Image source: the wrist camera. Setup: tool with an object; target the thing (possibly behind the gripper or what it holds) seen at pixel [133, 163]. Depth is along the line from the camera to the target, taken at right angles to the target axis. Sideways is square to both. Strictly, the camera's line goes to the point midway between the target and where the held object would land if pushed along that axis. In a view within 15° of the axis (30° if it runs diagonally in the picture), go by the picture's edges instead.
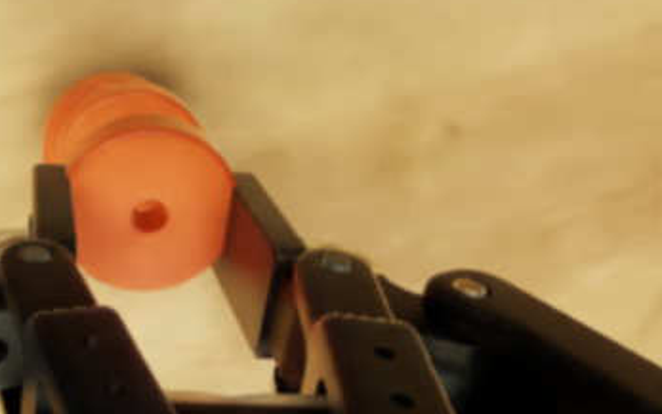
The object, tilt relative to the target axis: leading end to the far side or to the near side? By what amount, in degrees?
1° to the near side

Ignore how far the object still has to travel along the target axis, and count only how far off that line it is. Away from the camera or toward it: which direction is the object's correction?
Away from the camera.

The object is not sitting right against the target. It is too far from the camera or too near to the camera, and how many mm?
Too near to the camera, by 4.6 mm.
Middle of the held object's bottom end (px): (141, 193)
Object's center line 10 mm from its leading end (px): (148, 214)
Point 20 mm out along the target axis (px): (145, 196)
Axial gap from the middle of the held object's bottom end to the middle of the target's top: 27.6 mm
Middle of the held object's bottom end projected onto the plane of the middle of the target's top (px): (125, 147)
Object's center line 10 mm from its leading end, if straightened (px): (148, 213)
